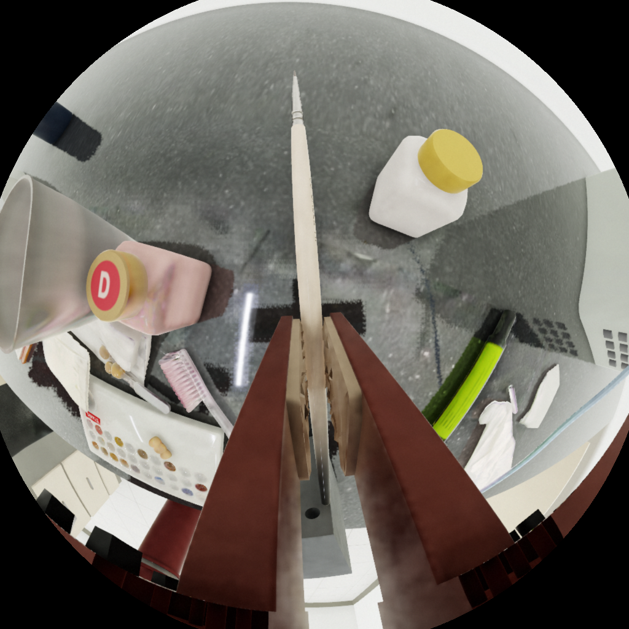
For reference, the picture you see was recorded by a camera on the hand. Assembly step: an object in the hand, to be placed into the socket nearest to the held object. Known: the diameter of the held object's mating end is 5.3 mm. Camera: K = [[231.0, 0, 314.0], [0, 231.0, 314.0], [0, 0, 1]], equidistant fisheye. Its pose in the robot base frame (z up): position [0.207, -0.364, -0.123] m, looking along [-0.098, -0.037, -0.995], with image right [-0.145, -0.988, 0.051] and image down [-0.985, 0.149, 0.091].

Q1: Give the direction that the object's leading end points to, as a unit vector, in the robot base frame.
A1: [-1.00, 0.07, -0.01]

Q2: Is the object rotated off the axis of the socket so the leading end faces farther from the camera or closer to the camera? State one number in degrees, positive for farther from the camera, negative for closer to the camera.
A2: 3

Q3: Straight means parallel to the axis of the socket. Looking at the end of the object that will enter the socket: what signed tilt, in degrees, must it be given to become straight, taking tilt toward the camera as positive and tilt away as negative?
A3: 3°

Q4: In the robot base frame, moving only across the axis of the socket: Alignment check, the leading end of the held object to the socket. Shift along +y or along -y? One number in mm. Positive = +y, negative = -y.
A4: 6.8

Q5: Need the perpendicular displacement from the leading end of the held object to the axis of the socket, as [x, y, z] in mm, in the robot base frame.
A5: [-0.6, 6.8, 2.7]

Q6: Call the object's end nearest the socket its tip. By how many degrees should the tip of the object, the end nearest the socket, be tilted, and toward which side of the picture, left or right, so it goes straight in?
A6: 9° to the right

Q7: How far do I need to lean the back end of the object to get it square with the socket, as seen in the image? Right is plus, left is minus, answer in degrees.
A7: -9°

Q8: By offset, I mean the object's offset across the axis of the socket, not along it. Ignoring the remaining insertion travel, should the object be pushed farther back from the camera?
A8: No.

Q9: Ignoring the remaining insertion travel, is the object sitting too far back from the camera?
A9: Yes.

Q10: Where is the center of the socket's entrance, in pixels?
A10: (312, 513)

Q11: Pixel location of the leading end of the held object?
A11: (325, 503)

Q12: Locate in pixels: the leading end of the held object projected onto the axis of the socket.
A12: (311, 510)

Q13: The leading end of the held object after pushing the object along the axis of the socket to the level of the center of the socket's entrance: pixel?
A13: (327, 506)
